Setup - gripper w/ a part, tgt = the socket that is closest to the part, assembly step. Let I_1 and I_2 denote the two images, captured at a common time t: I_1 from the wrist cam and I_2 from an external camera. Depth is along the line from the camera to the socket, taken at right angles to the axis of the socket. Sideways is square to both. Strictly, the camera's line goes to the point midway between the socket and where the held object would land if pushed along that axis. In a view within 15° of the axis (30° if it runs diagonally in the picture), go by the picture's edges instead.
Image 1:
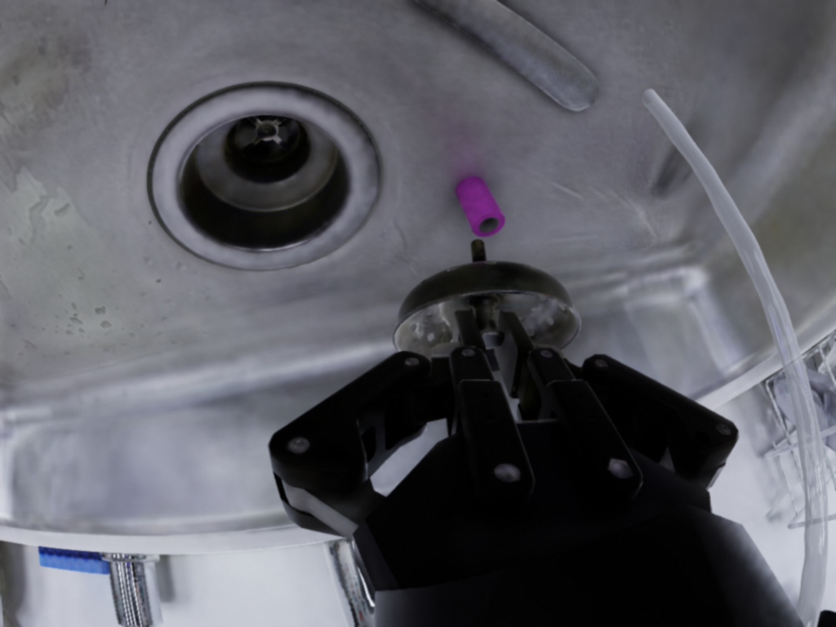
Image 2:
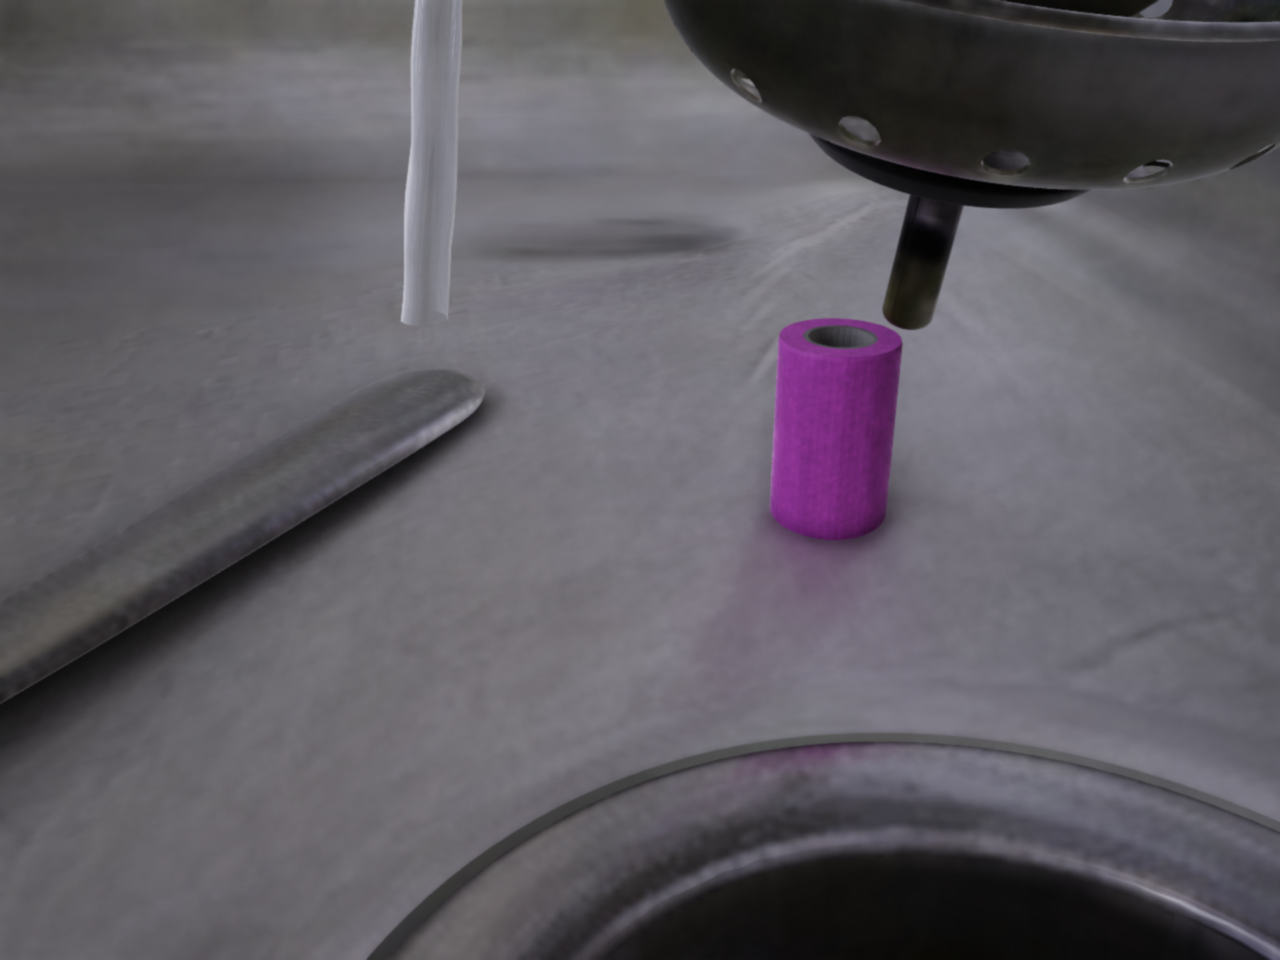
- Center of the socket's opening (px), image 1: (488, 224)
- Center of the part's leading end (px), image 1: (477, 242)
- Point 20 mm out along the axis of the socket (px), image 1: (504, 256)
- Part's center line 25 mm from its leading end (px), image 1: (482, 286)
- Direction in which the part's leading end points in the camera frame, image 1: [-0.01, -0.88, 0.47]
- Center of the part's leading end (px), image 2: (905, 320)
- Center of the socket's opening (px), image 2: (840, 336)
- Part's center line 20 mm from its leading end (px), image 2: (941, 181)
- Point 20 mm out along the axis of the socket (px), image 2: (851, 192)
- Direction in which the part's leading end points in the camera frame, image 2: [-0.09, 0.78, 0.62]
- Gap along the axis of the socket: 4 mm
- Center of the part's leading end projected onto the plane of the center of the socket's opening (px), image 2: (902, 349)
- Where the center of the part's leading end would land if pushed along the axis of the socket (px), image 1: (474, 236)
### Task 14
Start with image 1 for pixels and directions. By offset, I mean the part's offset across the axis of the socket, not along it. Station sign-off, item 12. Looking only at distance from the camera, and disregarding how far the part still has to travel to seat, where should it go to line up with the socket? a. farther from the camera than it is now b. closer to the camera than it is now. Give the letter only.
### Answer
b
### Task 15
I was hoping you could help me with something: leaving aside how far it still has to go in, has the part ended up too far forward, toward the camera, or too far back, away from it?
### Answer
back
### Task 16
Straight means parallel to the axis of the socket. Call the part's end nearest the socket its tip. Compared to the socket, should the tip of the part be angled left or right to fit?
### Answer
Left.
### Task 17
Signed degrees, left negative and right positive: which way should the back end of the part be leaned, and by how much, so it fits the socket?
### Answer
+14°
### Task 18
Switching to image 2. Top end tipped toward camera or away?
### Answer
toward
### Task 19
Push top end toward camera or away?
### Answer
away
